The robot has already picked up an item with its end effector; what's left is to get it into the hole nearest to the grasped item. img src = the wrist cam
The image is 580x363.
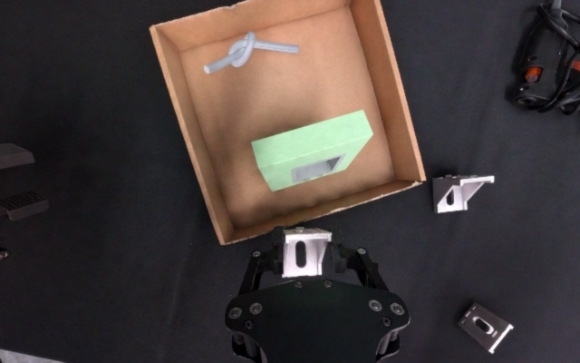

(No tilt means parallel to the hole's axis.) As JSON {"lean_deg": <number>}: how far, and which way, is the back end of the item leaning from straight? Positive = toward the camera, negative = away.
{"lean_deg": -4}

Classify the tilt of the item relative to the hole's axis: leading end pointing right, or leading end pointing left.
Right

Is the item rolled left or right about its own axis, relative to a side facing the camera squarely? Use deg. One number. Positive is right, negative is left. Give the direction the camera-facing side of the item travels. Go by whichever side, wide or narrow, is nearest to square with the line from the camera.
11

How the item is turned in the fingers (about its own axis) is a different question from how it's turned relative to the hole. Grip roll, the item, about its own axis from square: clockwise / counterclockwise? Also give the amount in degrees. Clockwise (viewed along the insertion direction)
Clockwise, 9°

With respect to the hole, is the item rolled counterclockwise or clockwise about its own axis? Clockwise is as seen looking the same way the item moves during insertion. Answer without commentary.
Clockwise

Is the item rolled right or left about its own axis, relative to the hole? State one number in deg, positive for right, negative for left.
8
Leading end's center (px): (303, 228)
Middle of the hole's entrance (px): (316, 170)
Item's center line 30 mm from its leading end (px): (304, 266)
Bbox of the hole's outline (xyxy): [296, 156, 340, 181]
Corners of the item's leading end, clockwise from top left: (295, 227), (303, 226), (312, 230), (302, 230)
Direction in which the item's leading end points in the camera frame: [-0.03, -0.99, 0.12]
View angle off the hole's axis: 77°
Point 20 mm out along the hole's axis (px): (323, 192)
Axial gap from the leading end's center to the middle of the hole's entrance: 43.3 mm
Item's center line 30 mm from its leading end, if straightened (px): (314, 265)
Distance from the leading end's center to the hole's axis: 25.4 mm
